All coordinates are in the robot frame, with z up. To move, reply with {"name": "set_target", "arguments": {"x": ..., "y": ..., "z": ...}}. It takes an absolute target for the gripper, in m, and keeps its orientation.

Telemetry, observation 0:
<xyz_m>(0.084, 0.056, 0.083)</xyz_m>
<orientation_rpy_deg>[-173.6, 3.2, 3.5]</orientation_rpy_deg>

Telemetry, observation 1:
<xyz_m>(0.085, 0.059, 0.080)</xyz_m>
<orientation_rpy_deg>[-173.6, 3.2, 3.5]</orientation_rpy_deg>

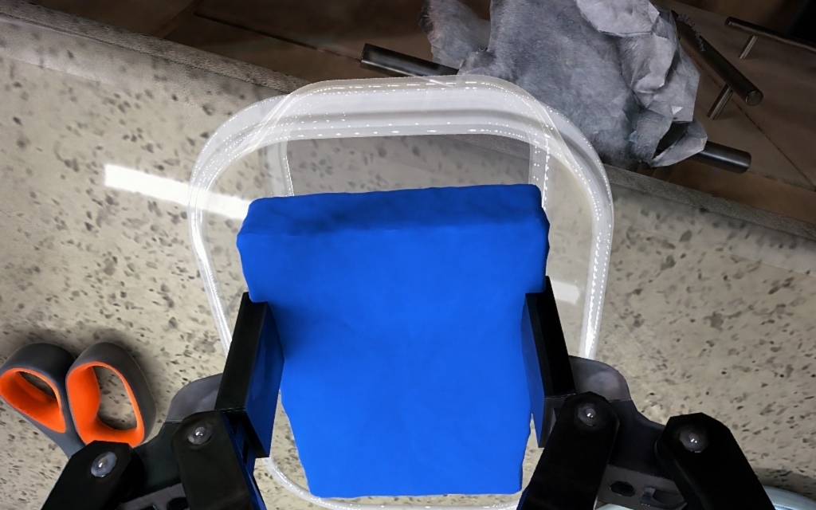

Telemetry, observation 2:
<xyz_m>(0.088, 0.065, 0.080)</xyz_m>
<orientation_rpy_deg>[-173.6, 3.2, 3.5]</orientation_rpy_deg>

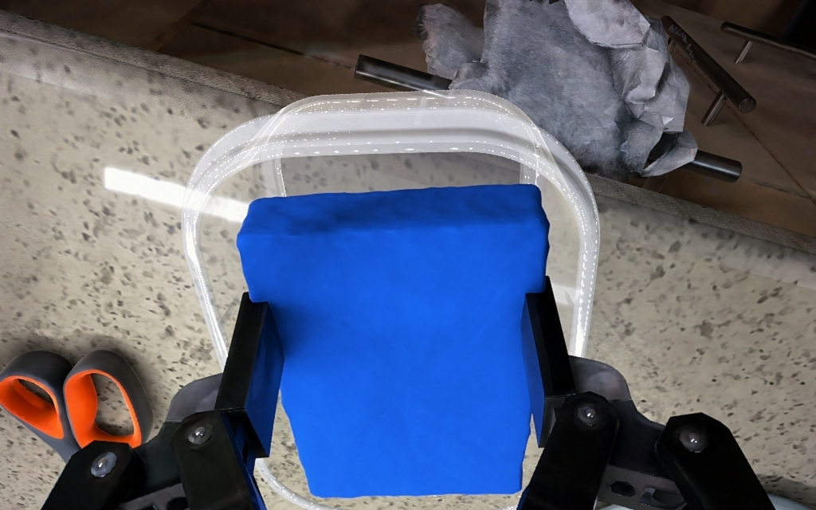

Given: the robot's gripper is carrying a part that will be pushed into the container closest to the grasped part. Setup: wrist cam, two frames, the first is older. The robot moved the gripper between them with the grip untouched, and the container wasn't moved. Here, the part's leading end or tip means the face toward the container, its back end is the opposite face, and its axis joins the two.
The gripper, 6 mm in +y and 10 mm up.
{"name": "set_target", "arguments": {"x": 0.088, "y": 0.071, "z": 0.090}}
